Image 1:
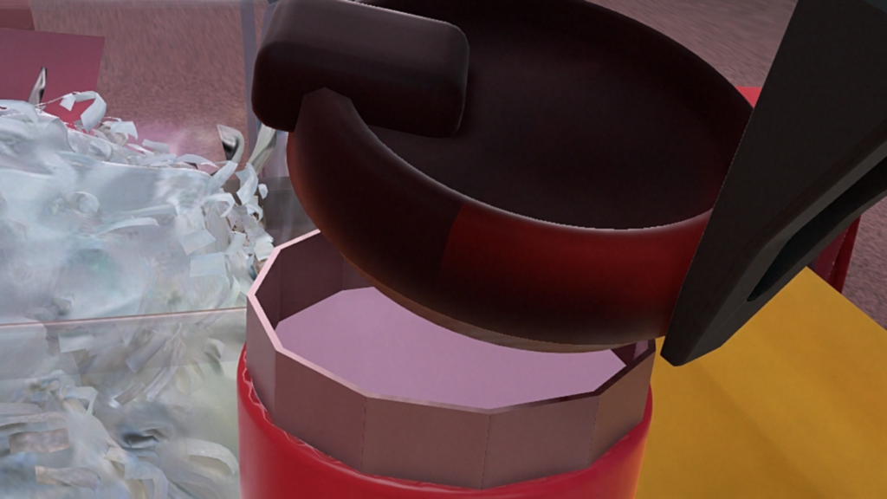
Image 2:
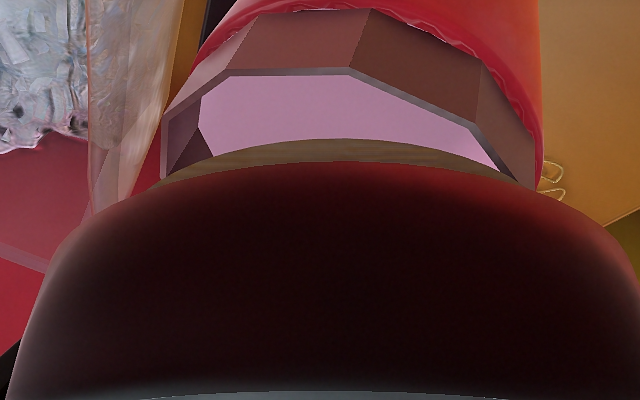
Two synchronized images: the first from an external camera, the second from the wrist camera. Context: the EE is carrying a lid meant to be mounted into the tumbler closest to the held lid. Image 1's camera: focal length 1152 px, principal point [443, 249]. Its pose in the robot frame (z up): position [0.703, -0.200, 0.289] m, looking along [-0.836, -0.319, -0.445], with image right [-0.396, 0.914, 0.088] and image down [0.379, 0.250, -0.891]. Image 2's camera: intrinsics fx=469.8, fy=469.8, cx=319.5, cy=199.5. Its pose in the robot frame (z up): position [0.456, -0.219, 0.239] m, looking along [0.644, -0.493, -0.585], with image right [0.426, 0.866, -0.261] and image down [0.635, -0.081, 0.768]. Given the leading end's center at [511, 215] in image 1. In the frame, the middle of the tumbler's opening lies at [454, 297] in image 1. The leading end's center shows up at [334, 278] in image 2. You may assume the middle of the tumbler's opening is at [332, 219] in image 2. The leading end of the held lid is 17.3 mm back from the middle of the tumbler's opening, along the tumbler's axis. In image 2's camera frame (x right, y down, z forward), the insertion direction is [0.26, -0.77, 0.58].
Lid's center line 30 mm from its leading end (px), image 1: [554, 77]
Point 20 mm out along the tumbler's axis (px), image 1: [465, 201]
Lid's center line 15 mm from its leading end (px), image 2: [333, 367]
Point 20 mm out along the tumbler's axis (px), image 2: [305, 305]
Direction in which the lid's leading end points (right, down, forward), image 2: [0.02, -0.83, 0.56]
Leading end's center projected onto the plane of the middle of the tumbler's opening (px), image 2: [355, 201]
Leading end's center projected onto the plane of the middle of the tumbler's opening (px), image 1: [501, 296]

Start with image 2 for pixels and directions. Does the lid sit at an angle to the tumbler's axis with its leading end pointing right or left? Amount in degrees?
Left, 14°

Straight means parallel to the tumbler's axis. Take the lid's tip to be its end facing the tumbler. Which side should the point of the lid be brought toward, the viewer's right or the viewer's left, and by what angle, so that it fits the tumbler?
The viewer's right, 14°

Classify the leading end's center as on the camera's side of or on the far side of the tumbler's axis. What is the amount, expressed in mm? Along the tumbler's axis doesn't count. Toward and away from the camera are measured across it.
Camera's side, 8.4 mm

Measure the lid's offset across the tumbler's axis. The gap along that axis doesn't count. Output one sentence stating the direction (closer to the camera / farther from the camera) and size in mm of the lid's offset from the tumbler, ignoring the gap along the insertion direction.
The lid is 8.4 mm closer to the camera.

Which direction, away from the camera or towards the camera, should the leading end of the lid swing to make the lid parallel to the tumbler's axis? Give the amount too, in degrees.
Away, 1°

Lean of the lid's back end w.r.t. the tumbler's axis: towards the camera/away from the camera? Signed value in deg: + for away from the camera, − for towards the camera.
1

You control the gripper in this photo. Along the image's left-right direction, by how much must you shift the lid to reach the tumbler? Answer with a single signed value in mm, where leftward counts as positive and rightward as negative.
+3.5 mm

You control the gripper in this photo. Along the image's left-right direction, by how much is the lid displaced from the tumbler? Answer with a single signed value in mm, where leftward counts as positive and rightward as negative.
-3.5 mm

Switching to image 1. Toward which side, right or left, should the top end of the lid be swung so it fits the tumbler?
left
